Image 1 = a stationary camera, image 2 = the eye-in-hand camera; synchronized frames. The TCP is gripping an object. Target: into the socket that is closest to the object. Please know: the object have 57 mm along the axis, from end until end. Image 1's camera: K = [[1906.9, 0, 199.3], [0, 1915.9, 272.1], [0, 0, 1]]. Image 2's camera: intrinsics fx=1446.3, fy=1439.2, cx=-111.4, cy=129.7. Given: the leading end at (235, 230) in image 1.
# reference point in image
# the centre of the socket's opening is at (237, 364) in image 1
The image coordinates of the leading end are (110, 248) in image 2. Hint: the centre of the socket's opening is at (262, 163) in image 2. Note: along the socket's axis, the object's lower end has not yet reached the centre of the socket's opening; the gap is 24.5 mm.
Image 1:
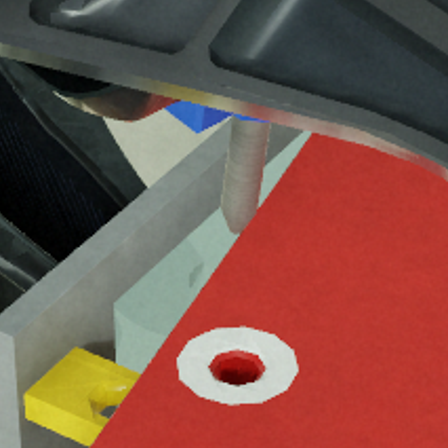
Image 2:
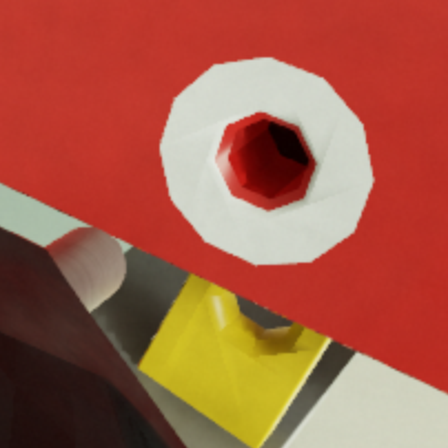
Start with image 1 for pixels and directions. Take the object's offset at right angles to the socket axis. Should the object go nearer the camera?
Yes
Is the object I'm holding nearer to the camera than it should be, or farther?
It's farther than it should be.
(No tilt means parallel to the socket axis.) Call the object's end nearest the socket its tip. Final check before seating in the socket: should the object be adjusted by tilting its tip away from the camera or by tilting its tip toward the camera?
It should be adjusted by tilting its tip 7° toward the camera.
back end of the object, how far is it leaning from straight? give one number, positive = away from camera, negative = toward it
-7°
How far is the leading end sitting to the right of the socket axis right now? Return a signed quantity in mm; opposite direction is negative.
-0.7
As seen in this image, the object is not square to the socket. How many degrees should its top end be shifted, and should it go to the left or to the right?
5 degrees, to the left
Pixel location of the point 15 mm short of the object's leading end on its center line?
(245, 160)
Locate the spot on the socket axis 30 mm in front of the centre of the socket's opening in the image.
(240, 218)
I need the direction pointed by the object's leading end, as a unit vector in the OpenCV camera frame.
[-0.10, 0.72, 0.68]
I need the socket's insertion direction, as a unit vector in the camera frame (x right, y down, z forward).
[0.00, 0.80, 0.60]
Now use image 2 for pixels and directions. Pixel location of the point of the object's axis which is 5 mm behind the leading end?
(89, 263)
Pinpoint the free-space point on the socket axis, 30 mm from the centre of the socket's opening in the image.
(130, 266)
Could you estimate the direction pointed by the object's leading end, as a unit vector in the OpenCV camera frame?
[0.46, -0.16, 0.87]
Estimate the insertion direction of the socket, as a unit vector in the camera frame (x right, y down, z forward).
[0.55, -0.25, 0.80]
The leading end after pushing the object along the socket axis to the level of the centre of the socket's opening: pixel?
(218, 168)
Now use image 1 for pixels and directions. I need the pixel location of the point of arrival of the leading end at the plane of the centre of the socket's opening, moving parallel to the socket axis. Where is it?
(233, 348)
